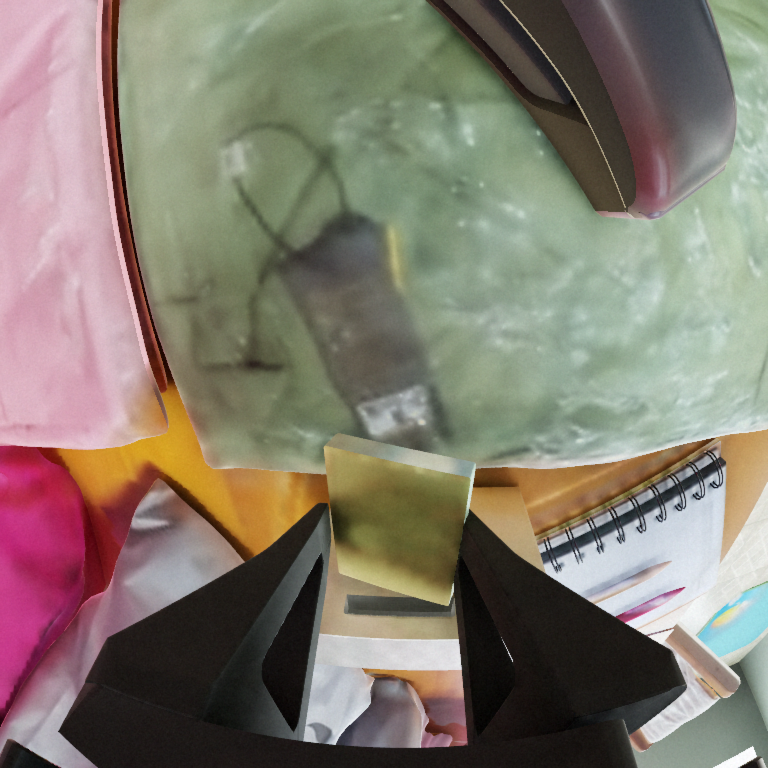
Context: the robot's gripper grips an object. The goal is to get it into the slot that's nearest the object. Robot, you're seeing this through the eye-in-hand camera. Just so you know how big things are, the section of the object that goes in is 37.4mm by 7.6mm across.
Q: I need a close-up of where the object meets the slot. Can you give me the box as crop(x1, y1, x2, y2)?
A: crop(270, 400, 560, 690)
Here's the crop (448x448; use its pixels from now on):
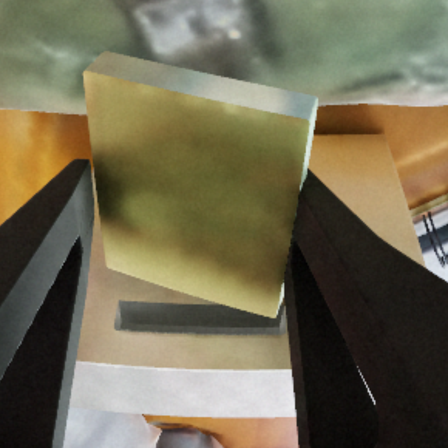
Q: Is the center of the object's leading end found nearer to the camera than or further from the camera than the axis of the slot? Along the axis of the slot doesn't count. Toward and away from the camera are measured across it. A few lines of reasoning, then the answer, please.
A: Leading end at x=193, y=283, slot at x=200, y=319
Gap along the axis ≈ 15.7 mm
Pushed straight in, it lands at x=193, y=322
Its miss has a component of 3.0 px nearer to the camera
Scale that way ≈ 3.54 px/mm
Offset = 3.0 / 3.54 = 0.8 mm
So: nearer
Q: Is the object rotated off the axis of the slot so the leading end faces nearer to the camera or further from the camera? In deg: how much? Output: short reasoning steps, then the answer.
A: Leading end at x=193, y=283
50 mm back along its center line: x=197, y=88
If it were straight, that would be at x=195, y=93
The difference has a component of 4.7 px further from the camera
At about 3.69 px/mm, that's 4.7 / 3.69 = 1.3 mm
Its tail end leans asin(1.3 / 50) = 1° that way, so its leading end points nearer to the camera
So: nearer, 1°
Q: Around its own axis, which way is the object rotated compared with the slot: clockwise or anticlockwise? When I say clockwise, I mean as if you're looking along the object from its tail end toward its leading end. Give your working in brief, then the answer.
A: Across its leading end, its midline runs from x=113, y=257 to x=280, y=307
Matched to the slot, that would run from x=104, y=278 to x=283, y=284
So it's rolled about 19° clockwise
So: clockwise
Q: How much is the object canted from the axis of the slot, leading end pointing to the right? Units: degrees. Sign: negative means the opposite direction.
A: 0
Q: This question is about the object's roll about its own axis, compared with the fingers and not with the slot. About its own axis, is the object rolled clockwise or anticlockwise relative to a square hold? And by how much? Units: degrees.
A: clockwise, 21°
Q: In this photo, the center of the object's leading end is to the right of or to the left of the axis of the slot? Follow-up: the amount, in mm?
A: left, 1.6 mm
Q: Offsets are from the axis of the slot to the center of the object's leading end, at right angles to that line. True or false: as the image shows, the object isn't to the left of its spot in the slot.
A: False
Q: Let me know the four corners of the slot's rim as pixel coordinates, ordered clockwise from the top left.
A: x=118, y=300, x=284, y=304, x=286, y=335, x=113, y=330
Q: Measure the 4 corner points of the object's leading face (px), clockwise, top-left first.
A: x=120, y=245, x=284, y=293, x=274, y=321, x=105, y=269
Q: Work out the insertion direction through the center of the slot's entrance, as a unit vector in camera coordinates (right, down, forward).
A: [0.01, 0.91, 0.42]
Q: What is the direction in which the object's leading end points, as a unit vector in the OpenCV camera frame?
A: [0.00, 0.92, 0.40]
